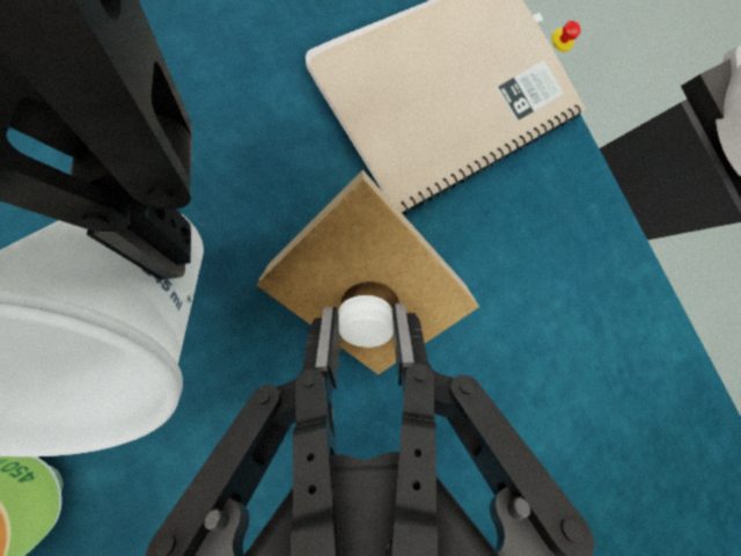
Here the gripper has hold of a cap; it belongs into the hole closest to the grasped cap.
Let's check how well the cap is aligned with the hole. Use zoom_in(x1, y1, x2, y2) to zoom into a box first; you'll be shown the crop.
zoom_in(290, 250, 410, 370)
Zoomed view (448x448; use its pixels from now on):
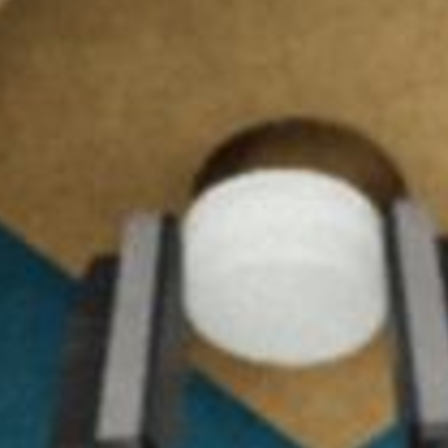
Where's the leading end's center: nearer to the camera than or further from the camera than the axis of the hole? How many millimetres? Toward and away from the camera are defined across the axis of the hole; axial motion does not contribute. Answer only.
Nearer, 0.8 mm
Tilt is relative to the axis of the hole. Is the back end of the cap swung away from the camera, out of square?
Yes
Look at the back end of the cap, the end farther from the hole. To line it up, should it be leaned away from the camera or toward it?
Toward it
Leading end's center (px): [282, 231]
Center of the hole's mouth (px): [298, 214]
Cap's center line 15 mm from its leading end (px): [283, 313]
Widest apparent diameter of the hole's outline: 223 px
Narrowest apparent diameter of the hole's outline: 182 px
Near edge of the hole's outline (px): [294, 118]
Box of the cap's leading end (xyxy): [182, 165, 381, 290]
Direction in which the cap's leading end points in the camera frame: [-0.02, -0.71, 0.71]
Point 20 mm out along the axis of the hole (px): [303, 296]
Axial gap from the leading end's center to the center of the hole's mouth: 5.4 mm
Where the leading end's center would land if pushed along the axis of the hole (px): [281, 211]
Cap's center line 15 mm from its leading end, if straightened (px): [284, 295]
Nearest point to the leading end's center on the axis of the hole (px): [299, 235]
